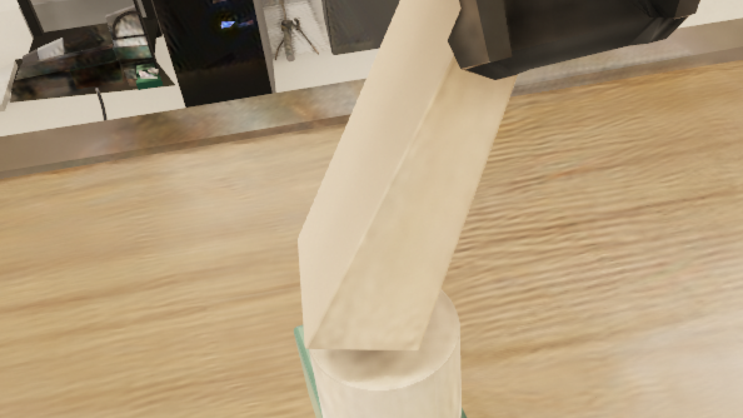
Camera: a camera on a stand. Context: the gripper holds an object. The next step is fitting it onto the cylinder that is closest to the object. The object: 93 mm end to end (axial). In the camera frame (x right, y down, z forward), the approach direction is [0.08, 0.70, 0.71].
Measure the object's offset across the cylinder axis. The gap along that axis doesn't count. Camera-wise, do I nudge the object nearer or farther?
nearer
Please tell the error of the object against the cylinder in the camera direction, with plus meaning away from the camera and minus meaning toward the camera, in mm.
+2 mm
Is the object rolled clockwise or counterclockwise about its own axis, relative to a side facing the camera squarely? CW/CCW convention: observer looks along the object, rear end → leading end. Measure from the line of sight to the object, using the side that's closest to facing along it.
Counterclockwise
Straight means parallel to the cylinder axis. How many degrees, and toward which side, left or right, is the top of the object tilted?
20 degrees, right
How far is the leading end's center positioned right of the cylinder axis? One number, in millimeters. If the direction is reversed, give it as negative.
-6
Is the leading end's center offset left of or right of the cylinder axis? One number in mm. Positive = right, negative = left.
-6
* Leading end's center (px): (349, 295)
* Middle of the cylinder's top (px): (382, 324)
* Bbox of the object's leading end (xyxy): [296, 238, 408, 357]
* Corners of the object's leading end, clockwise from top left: (296, 238), (386, 249), (408, 357), (304, 350)
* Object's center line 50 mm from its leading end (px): (434, 65)
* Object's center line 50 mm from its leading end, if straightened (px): (313, 65)
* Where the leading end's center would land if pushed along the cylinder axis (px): (353, 319)
